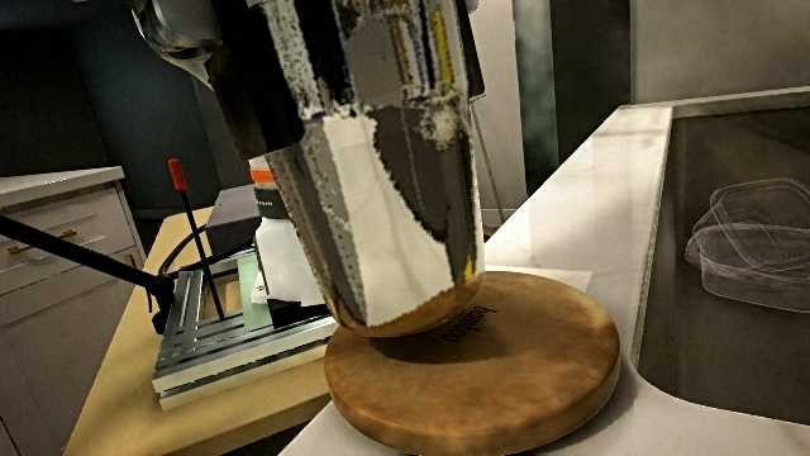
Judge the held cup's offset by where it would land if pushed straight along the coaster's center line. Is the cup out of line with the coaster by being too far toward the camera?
No
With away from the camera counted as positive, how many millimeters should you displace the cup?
-6 mm
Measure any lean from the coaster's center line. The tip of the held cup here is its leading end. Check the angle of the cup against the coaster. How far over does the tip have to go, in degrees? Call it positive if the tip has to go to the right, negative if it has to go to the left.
-5°
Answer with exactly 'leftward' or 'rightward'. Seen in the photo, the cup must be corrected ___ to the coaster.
rightward
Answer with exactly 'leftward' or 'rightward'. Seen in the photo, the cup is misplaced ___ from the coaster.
leftward
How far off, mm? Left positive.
17 mm
